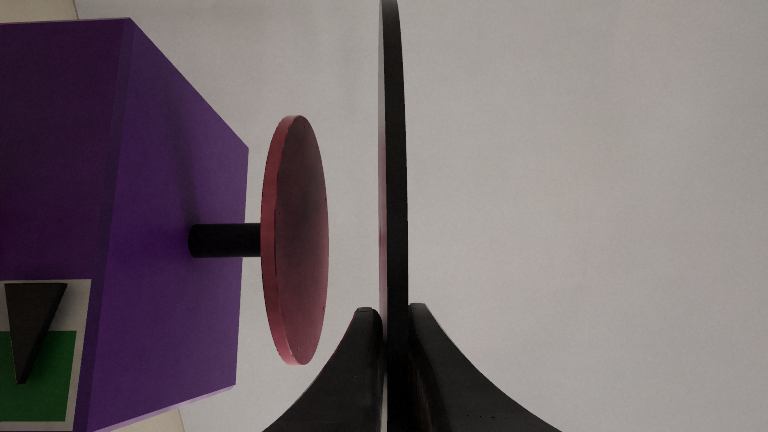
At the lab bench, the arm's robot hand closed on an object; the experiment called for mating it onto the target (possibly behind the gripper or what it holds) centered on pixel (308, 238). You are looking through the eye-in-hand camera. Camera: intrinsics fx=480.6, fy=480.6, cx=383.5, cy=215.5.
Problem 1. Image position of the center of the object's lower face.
(380, 235)

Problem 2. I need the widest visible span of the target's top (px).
250

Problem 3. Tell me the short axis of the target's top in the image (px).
54

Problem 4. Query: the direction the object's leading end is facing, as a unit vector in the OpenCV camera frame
[-1.00, 0.01, -0.02]

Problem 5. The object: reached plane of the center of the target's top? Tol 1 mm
No

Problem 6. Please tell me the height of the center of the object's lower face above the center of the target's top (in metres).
0.0249

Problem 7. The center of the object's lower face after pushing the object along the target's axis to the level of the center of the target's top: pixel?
(308, 236)

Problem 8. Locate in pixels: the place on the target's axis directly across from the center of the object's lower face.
(380, 237)

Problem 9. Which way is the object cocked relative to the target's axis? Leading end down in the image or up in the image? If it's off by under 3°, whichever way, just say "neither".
neither

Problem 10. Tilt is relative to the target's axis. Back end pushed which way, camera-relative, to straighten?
Toward the camera.

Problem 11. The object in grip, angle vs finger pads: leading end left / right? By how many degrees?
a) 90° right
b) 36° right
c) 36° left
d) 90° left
d
